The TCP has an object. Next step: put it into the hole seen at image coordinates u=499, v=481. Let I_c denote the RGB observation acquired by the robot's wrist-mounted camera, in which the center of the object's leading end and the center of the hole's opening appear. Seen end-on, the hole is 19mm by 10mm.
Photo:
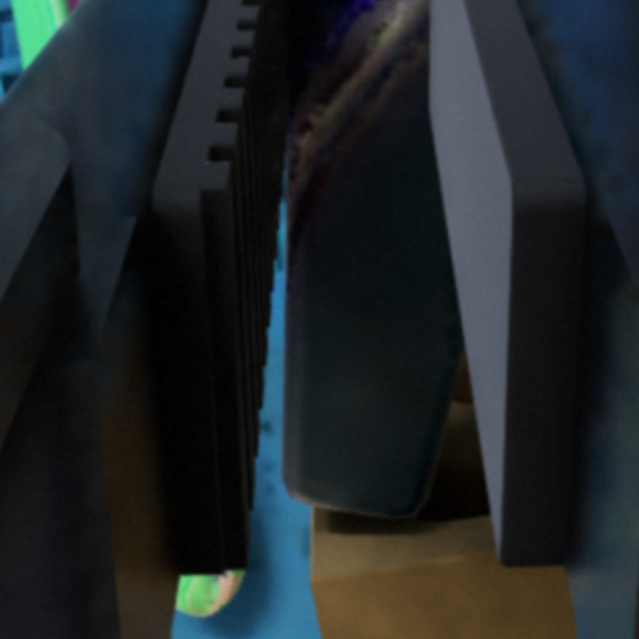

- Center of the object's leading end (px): (370, 500)
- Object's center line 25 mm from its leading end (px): (366, 280)
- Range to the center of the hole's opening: 14.3 cm
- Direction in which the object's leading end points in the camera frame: [0.01, 0.94, 0.35]
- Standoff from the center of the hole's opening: 2.6 mm
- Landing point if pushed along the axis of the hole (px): (374, 521)
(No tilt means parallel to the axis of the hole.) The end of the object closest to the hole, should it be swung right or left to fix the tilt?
It should be swung right.
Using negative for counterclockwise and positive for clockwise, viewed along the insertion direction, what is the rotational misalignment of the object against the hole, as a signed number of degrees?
+3.0°
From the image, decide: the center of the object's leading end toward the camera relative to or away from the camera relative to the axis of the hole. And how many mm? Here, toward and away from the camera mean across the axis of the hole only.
Toward, 3.1 mm
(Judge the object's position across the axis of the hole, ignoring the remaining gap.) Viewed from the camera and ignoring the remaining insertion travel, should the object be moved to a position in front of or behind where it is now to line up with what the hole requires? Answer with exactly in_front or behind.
behind
